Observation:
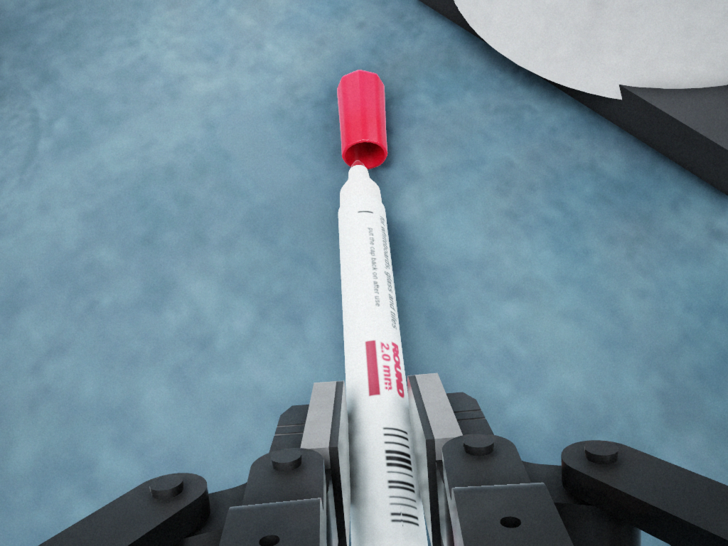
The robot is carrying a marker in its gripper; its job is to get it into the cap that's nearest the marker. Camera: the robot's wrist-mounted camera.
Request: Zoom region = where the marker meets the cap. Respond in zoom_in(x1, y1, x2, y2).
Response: zoom_in(280, 100, 410, 230)
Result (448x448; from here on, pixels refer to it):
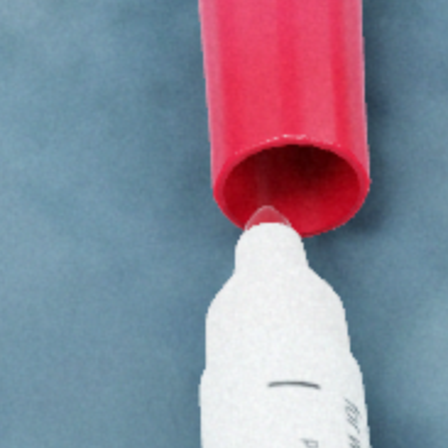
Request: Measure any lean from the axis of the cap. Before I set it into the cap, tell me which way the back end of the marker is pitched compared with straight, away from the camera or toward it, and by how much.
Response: Toward the camera by 14°
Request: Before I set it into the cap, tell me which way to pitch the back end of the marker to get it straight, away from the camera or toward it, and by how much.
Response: Away from the camera by 14°
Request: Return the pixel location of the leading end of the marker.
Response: [266, 212]
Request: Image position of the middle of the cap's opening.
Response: [291, 190]
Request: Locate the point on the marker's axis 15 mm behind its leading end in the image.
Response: [274, 309]
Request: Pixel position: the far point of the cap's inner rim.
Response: [293, 234]
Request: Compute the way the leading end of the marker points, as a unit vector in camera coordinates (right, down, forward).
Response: [-0.06, -0.71, 0.70]
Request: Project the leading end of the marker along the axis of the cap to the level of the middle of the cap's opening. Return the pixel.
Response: [265, 192]
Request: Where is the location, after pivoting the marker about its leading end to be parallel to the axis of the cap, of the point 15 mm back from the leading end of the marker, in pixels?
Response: [273, 337]
